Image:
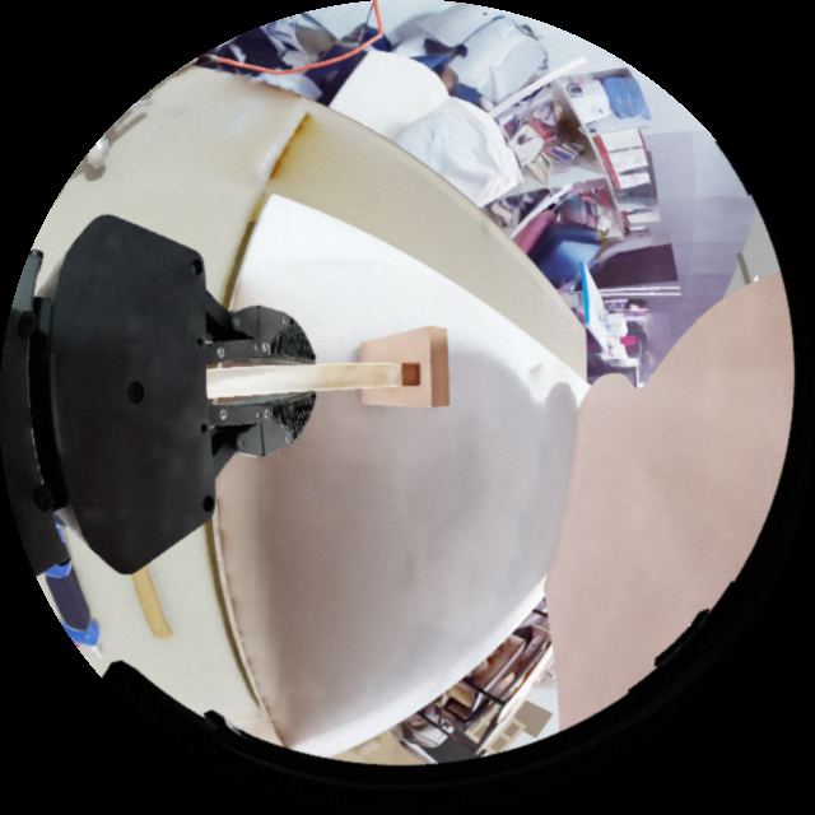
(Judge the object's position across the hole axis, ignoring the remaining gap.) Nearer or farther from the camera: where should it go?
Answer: nearer
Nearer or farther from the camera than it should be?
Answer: farther
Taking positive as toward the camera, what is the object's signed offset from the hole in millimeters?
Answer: -15 mm
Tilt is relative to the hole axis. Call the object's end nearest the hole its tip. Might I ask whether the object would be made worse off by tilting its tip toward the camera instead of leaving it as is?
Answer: Yes
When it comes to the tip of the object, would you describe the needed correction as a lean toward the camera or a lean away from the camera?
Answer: Away
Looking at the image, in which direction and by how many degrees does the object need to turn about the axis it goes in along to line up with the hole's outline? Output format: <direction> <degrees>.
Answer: counterclockwise 7
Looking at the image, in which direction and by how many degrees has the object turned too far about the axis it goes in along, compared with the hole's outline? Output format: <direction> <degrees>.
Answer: clockwise 7
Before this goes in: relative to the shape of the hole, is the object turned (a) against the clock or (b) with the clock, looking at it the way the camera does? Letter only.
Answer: b
